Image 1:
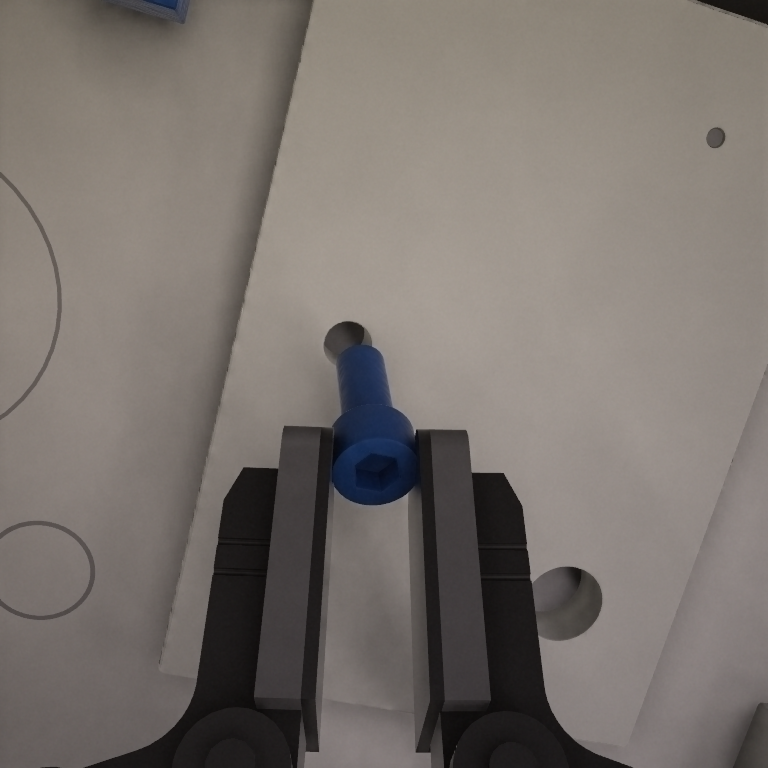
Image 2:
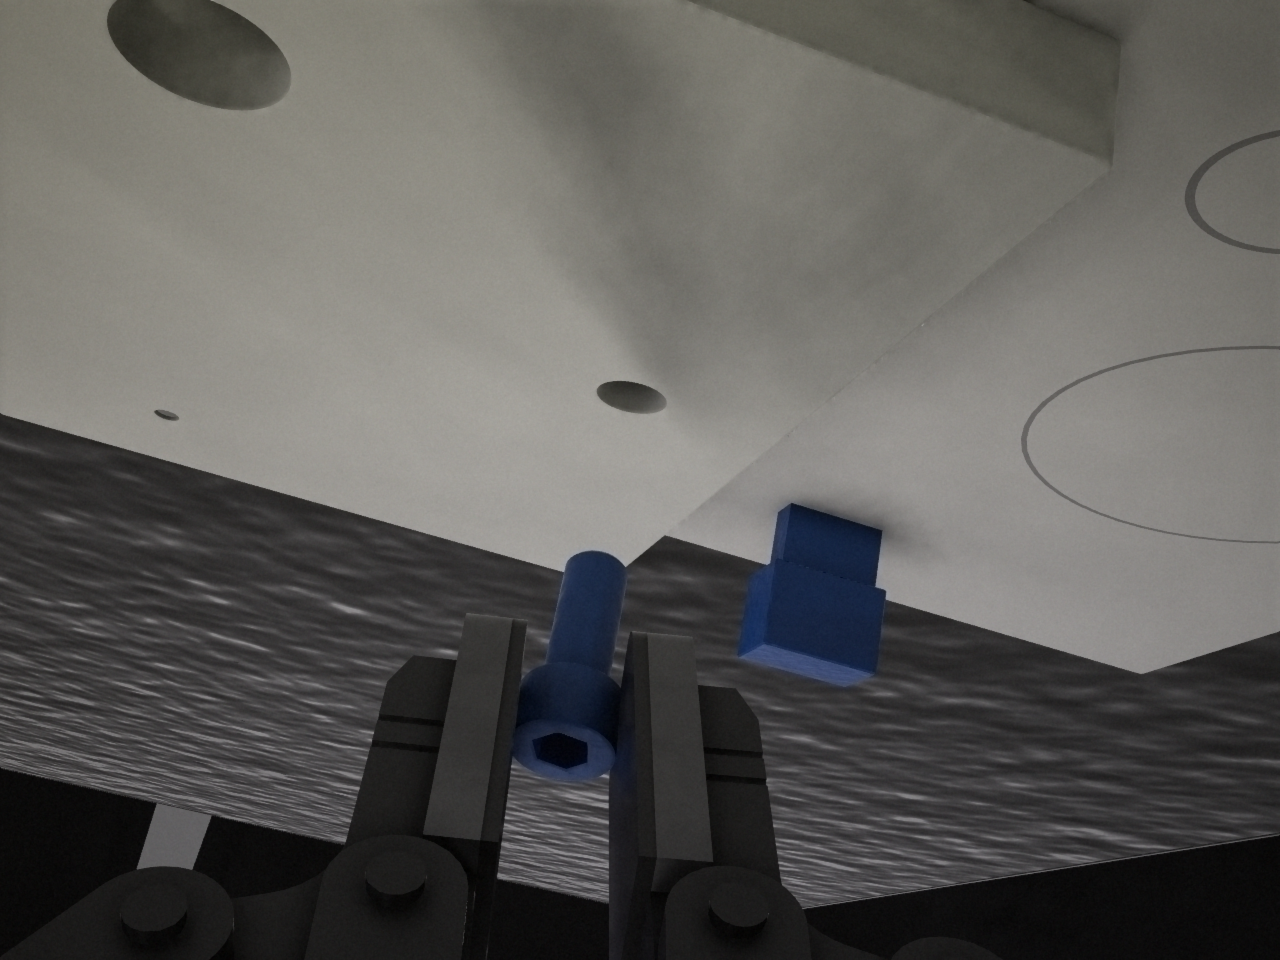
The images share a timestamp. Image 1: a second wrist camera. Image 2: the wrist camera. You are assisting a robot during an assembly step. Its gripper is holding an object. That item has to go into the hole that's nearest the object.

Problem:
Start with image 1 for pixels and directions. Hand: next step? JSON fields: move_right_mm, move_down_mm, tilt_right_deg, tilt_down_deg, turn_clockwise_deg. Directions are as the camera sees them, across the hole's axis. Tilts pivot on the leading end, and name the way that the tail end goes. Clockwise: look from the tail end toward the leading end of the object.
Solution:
{"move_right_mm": 0.0, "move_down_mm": 1.7, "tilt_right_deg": 1, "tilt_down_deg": -21, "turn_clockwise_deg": 0}
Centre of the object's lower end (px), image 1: [360, 363]
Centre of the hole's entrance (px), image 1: [347, 345]
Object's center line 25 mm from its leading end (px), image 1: [375, 465]
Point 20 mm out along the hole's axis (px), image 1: [358, 369]
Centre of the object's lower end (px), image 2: [597, 569]
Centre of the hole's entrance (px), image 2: [631, 398]
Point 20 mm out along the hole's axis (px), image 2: [602, 543]
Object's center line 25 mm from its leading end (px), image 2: [564, 738]
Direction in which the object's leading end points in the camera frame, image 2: [0.13, -0.72, 0.69]
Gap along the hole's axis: 23 mm
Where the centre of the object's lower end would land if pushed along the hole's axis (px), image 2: [630, 404]
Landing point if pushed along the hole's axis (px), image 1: [348, 336]
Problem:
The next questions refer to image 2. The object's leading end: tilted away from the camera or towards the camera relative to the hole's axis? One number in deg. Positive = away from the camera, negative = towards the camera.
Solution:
21
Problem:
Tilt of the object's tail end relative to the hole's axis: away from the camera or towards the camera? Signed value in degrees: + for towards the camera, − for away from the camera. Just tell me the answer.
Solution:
21
